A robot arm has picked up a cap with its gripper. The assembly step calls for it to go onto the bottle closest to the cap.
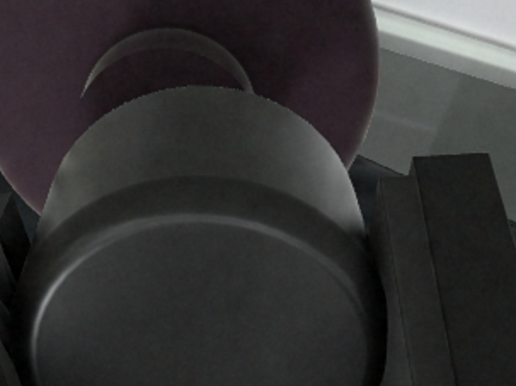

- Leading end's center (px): [201, 232]
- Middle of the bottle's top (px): [166, 141]
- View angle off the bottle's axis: 21 degrees
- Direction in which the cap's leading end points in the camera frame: [0.02, -0.53, 0.85]
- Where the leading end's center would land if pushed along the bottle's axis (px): [202, 139]
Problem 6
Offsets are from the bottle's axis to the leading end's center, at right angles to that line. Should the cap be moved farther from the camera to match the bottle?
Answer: Yes
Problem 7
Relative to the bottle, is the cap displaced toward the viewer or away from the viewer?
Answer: Toward the viewer
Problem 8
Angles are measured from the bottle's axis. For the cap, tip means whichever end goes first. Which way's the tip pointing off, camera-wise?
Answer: Toward the camera.
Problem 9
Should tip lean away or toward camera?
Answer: away
